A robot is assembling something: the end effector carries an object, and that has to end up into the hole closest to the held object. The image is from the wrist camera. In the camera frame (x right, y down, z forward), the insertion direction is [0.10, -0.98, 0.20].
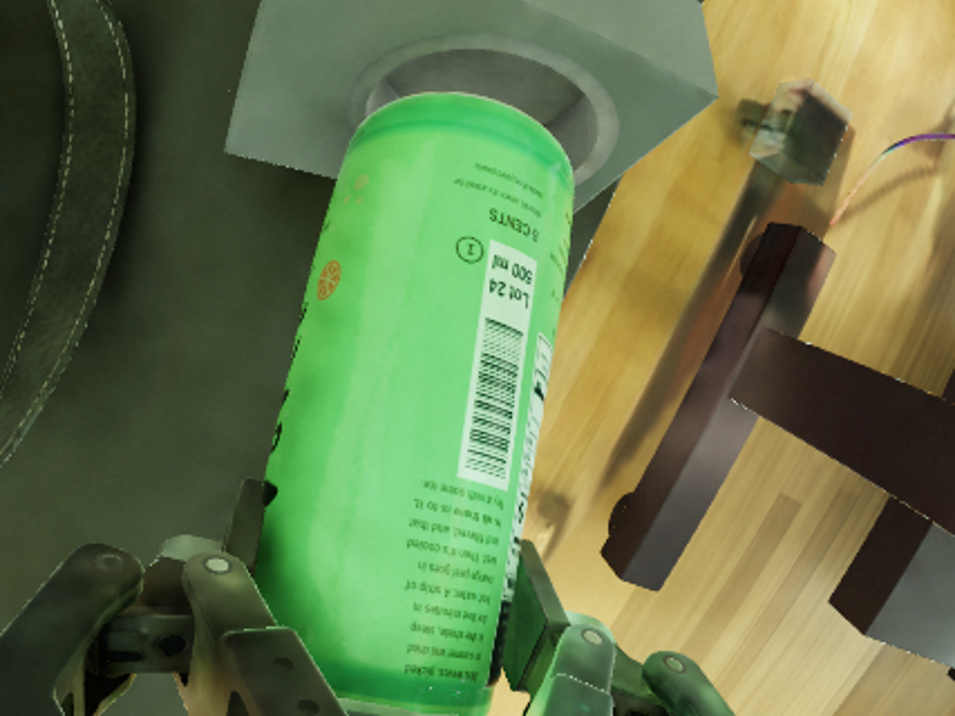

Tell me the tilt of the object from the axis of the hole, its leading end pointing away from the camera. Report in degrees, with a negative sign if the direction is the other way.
0
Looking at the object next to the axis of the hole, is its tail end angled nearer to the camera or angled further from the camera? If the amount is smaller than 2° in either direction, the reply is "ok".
ok
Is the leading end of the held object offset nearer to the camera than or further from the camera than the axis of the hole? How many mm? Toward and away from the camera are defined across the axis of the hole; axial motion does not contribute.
Further, 2 mm
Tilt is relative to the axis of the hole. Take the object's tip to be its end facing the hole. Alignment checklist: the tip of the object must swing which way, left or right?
left
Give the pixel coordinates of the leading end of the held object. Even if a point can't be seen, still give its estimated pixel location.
(463, 155)
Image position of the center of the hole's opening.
(481, 129)
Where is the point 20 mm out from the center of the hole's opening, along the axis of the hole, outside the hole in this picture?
(476, 182)
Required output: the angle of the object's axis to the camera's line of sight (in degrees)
53°
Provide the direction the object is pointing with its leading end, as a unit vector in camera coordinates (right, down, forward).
[0.18, -0.97, 0.19]
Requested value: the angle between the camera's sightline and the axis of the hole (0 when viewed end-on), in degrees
50°
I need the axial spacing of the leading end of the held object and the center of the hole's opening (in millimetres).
9 mm
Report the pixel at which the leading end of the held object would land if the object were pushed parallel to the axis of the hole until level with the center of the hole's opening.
(465, 133)
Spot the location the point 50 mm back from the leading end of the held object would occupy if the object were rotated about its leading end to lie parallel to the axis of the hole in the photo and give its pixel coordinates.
(449, 305)
